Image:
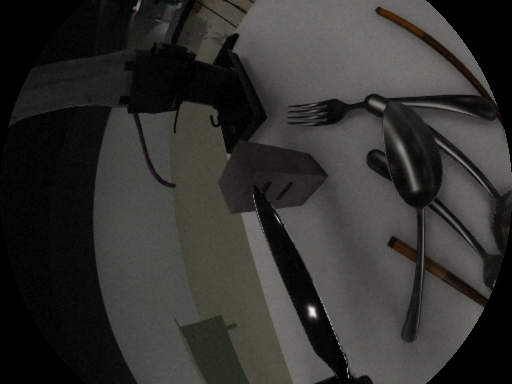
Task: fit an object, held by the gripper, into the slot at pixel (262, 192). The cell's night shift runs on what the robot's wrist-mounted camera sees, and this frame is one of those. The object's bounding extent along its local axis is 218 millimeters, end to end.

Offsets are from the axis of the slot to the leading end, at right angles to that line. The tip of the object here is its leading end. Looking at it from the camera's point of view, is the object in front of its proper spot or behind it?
front
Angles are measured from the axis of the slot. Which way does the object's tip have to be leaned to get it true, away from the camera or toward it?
Toward
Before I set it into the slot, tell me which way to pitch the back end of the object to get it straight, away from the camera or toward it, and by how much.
Away from the camera by 4°
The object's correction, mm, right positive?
3.7 mm
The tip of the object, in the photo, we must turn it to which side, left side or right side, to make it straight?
left
